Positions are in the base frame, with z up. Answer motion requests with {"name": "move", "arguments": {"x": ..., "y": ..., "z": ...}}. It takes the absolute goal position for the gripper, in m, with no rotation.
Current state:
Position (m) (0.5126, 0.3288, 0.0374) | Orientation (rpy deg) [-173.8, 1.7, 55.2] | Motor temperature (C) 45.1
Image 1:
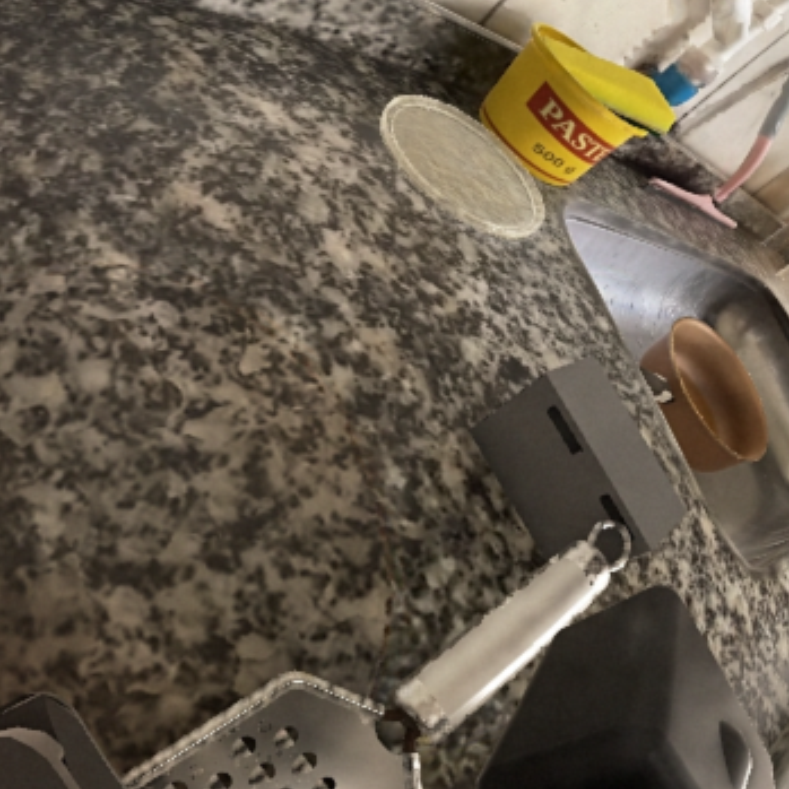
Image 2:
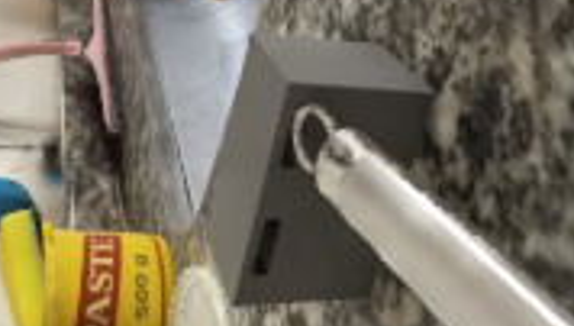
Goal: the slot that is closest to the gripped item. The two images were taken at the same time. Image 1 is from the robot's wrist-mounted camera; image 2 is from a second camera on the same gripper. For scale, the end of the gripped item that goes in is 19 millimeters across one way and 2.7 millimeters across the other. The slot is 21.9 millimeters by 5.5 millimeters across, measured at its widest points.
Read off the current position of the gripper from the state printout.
(0.5126, 0.3288, 0.0374)
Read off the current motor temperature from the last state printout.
45.1 C
